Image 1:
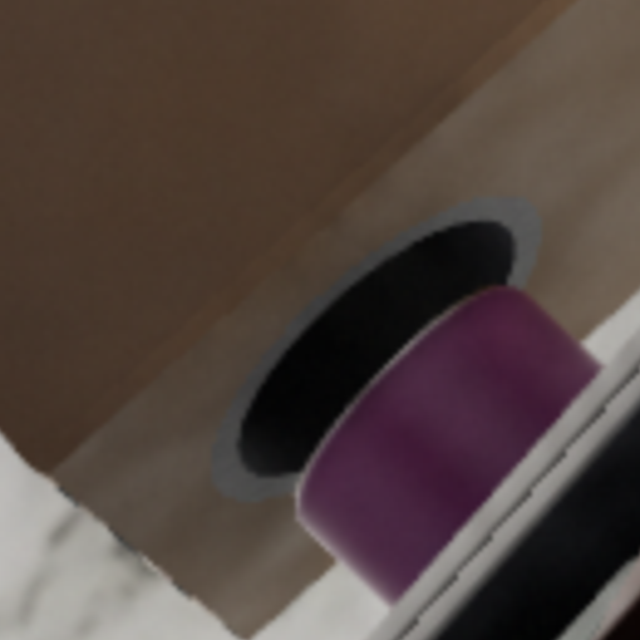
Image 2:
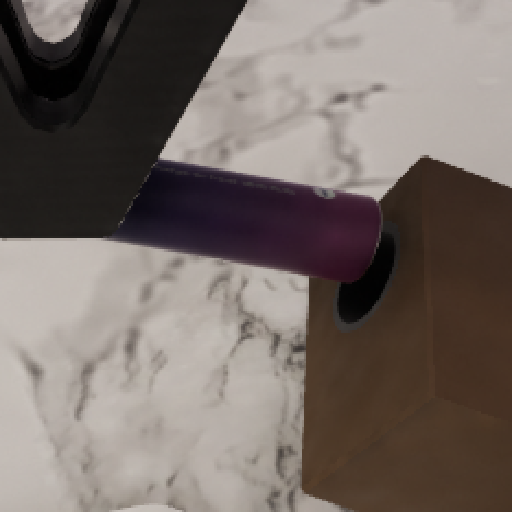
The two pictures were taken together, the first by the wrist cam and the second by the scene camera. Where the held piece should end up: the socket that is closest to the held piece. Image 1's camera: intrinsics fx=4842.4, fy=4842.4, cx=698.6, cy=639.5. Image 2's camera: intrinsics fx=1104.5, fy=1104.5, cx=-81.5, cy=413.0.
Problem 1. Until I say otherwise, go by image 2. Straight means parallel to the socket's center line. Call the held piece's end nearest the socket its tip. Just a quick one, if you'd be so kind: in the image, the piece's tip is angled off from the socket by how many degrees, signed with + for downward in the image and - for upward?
-9.2°
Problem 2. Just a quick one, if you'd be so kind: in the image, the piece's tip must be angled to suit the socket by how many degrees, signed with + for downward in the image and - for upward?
+9.2°
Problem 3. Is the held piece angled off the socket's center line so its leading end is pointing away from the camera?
no
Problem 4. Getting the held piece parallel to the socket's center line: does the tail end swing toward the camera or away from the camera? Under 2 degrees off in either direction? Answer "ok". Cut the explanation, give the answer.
toward
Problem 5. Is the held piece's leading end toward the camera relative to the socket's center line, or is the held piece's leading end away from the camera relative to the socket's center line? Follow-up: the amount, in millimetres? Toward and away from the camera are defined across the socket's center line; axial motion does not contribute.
3 mm toward
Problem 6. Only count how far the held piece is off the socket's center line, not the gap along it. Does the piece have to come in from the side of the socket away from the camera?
No
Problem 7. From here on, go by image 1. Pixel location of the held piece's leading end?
(393,389)
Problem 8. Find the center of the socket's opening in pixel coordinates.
(378,350)
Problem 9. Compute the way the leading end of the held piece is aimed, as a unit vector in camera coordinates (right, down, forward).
[-0.72, -0.68, 0.13]
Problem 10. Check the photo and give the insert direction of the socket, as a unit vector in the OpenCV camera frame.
[-0.65, -0.71, 0.27]
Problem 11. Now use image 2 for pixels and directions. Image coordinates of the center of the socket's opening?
(365,277)
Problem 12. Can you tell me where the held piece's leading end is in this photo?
(365,241)
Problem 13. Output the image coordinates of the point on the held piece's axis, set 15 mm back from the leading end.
(239,218)
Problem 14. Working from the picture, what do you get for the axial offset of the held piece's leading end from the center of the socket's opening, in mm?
3
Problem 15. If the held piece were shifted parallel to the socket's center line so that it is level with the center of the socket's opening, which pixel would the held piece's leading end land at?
(389,250)
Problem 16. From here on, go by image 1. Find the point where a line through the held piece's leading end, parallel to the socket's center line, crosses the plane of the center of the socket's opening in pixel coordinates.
(330,320)
